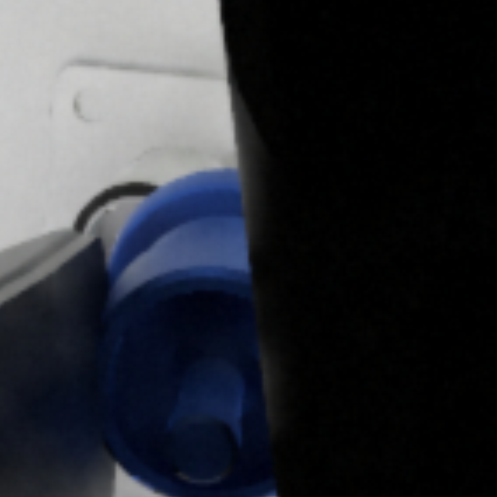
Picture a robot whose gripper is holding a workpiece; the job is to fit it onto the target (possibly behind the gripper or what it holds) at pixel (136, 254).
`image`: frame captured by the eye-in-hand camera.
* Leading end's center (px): (231, 285)
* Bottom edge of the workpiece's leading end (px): (233, 403)
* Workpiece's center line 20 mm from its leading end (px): (205, 430)
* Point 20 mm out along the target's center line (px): (69, 331)
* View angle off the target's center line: 15°
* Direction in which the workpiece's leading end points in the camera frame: [0.10, -0.17, 0.98]
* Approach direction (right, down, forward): [0.16, -0.01, 0.99]
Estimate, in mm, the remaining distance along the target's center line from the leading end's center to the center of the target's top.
Unclear from nearly end-on: about 0 to 7 mm. A side view would help.
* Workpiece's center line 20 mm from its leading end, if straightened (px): (178, 368)
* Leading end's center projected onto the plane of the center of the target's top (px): (234, 281)
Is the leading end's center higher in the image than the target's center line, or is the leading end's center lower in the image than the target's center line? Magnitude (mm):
Lower, 1.4 mm
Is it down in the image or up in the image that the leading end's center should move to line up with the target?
Up
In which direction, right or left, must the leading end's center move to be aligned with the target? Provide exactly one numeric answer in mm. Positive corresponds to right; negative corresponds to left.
-5.8
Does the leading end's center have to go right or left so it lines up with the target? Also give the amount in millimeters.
Left, 5.8 mm
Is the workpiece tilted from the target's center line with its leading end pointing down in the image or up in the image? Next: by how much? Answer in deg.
Up, 9°
